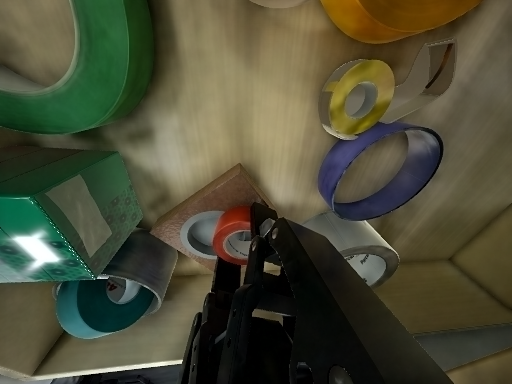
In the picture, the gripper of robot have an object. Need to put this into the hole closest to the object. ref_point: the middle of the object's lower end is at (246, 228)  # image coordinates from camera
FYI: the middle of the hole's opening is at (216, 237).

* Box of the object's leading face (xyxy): [216, 205, 275, 248]
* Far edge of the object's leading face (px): (244, 248)
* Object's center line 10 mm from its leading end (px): (245, 237)
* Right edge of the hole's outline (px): (245, 237)
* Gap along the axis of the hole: 0.0048 m
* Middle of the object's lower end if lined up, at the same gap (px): (216, 241)
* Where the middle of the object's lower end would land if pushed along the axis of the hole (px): (245, 225)
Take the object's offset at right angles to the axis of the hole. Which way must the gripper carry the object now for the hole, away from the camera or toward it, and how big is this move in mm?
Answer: Away from the camera, 16.8 mm.
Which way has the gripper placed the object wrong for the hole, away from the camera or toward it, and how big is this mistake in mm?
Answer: Toward the camera, 16.8 mm.
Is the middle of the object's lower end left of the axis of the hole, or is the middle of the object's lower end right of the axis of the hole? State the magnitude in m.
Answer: 0.0268 m right
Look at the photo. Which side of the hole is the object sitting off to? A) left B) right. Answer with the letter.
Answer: B
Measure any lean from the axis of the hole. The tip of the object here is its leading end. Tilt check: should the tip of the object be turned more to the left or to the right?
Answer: left
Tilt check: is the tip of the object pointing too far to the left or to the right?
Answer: right
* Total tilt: 4.1°
